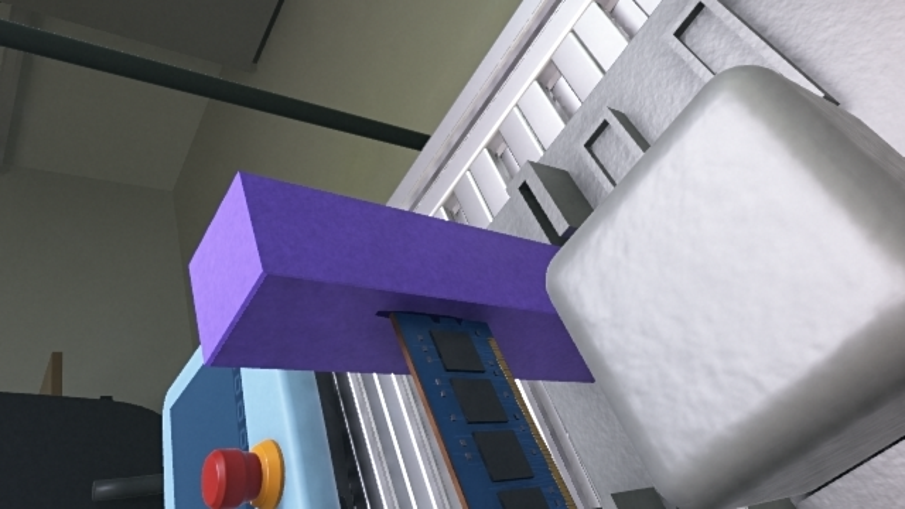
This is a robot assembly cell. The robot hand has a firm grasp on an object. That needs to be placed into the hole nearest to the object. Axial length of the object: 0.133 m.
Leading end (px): [440, 319]
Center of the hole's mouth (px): [428, 319]
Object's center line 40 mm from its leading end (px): [505, 467]
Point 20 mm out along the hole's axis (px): [456, 387]
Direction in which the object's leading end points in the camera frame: [-0.35, -0.73, 0.59]
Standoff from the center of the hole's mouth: 1 mm
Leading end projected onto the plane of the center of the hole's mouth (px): [438, 314]
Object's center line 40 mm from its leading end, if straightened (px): [504, 468]
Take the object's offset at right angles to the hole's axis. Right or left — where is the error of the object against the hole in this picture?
Right
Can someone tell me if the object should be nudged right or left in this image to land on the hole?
It should be nudged left.
